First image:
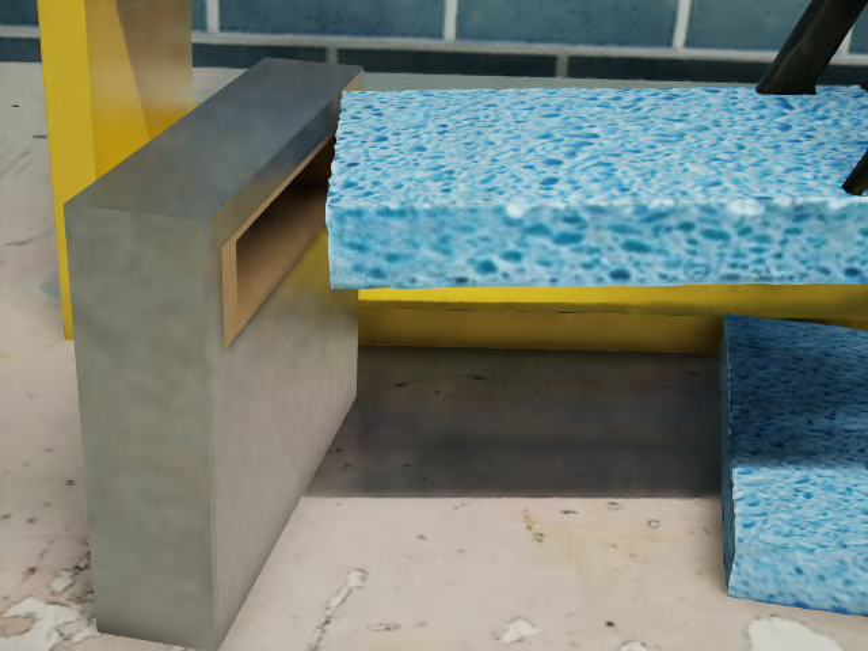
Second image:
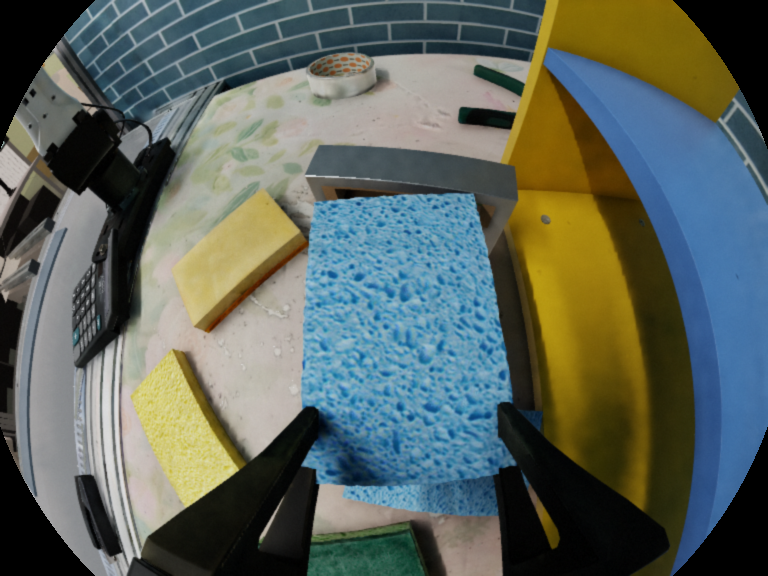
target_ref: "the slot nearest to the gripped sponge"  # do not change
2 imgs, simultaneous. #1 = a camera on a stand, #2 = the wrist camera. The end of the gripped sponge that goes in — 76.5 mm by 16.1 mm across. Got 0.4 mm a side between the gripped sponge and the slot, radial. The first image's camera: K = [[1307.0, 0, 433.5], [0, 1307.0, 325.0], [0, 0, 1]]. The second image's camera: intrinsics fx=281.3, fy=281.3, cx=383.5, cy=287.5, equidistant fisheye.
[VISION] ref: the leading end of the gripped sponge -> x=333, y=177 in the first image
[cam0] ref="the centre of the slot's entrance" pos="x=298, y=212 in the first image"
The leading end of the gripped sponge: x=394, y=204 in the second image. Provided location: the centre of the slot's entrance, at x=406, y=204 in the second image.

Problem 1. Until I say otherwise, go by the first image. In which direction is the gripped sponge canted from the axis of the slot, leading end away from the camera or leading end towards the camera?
Towards

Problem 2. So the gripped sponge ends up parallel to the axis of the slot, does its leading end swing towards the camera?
No

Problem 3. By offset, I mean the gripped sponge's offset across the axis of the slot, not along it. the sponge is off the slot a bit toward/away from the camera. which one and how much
toward, 8 mm

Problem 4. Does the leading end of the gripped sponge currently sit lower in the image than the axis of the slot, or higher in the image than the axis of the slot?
Higher

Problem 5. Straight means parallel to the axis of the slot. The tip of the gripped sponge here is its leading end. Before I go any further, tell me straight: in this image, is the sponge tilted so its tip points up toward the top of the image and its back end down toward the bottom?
No

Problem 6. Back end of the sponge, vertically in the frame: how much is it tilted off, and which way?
7°, up

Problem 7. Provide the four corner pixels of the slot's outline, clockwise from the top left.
x=346, y=122, x=345, y=191, x=237, y=325, x=235, y=239

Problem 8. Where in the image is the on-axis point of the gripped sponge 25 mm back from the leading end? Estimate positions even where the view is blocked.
x=458, y=176

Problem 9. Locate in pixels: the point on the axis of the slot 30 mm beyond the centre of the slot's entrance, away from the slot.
x=440, y=228

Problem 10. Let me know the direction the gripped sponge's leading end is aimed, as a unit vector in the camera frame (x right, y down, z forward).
[-1.00, 0.01, -0.04]

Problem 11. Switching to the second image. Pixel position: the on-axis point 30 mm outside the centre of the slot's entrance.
x=396, y=253

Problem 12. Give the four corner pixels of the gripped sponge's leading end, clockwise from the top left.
x=313, y=201, x=473, y=191, x=467, y=211, x=321, y=221

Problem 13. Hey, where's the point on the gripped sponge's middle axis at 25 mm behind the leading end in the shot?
x=397, y=248

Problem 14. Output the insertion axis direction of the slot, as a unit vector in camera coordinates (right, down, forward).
[0.19, -0.92, 0.33]

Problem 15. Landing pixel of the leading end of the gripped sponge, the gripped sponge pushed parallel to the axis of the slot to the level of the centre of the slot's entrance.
x=397, y=191

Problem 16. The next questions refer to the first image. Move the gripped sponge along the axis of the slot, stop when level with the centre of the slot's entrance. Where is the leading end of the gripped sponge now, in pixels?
x=291, y=173

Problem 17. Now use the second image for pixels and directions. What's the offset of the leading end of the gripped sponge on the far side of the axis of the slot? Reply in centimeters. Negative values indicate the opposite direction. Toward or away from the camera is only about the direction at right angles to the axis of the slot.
-0.9
